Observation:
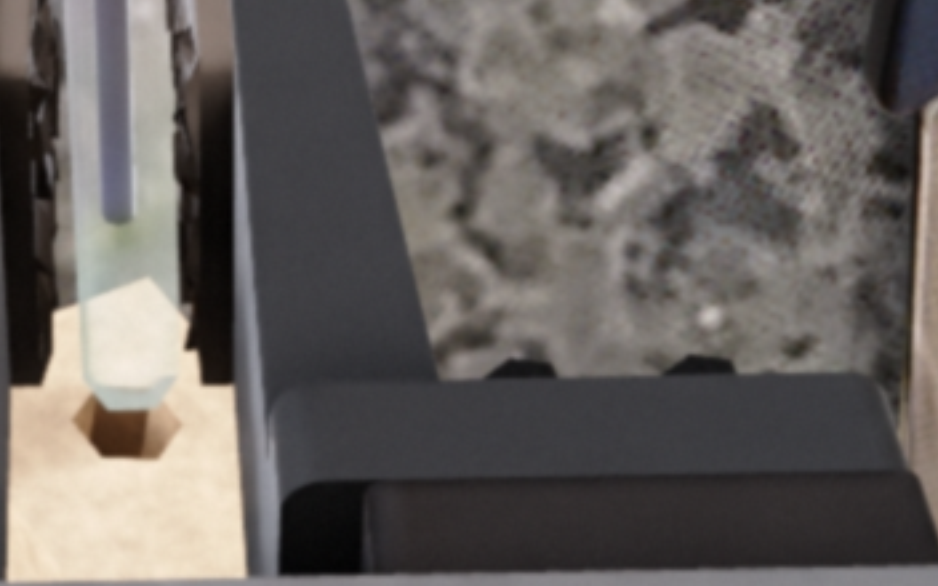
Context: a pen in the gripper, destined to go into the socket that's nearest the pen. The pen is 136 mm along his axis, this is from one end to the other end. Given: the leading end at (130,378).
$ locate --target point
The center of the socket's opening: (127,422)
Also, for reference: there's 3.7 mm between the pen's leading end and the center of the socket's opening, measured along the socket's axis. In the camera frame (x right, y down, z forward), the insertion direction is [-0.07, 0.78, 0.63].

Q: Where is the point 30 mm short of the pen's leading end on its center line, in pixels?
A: (122,124)
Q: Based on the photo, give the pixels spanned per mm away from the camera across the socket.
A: 8.8
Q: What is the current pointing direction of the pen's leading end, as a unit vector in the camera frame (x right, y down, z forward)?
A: [0.05, 0.74, 0.67]
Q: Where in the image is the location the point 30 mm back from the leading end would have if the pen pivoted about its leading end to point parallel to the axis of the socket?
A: (170,107)
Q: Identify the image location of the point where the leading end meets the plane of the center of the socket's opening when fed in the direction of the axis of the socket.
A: (126,409)
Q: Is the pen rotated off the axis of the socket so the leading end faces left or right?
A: Right
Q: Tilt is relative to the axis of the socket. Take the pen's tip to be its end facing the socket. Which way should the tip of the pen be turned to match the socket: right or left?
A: Left
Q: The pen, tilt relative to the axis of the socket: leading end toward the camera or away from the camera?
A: Away
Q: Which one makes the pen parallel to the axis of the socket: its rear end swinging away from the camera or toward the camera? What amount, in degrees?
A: Away, 5 deg
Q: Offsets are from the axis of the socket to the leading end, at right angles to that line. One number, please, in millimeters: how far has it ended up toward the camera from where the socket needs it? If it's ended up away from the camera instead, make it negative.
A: -1.5 mm
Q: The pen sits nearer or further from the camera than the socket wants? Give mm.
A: Further, 1.5 mm.
